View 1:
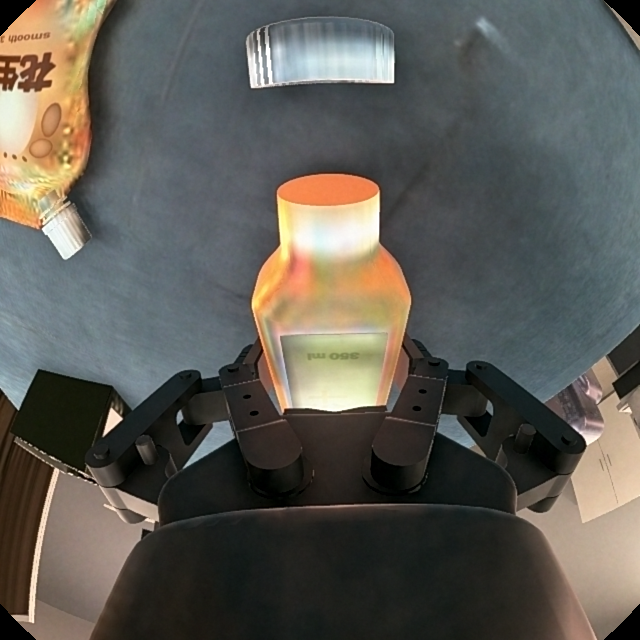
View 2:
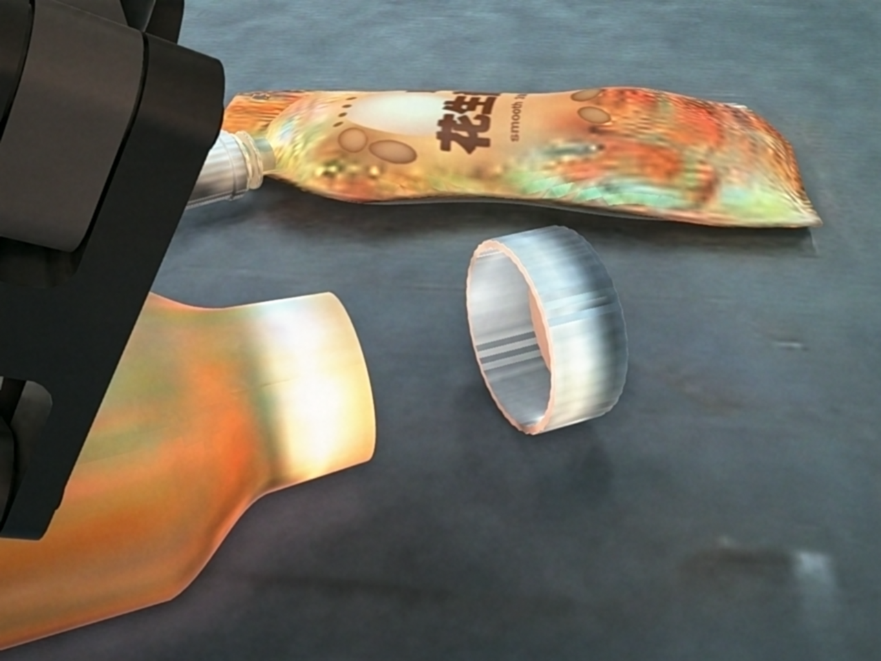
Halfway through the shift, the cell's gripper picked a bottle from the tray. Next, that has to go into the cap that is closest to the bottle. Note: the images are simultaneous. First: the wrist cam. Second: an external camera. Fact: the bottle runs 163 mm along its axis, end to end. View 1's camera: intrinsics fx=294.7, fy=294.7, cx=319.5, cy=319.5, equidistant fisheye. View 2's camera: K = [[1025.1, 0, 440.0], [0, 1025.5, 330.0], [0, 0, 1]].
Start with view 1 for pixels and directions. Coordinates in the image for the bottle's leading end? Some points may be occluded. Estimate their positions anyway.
[328, 187]
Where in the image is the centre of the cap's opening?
[322, 81]
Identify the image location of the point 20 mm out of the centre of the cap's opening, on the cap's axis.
[325, 143]
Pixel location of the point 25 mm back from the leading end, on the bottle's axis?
[330, 251]
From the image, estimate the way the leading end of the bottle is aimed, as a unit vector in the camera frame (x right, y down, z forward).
[-0.04, -0.72, -0.70]
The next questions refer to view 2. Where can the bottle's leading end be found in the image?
[345, 376]
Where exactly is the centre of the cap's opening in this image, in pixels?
[507, 337]
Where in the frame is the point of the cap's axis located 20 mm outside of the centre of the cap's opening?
[416, 360]
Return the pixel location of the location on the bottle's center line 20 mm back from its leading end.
[242, 401]
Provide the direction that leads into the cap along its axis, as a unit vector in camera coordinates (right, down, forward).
[0.92, -0.22, 0.33]
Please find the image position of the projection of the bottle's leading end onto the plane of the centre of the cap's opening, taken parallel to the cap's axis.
[508, 336]
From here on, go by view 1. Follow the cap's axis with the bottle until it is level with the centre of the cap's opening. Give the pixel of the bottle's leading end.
[323, 81]
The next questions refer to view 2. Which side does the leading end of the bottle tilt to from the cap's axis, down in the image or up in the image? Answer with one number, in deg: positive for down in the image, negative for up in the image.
0.6
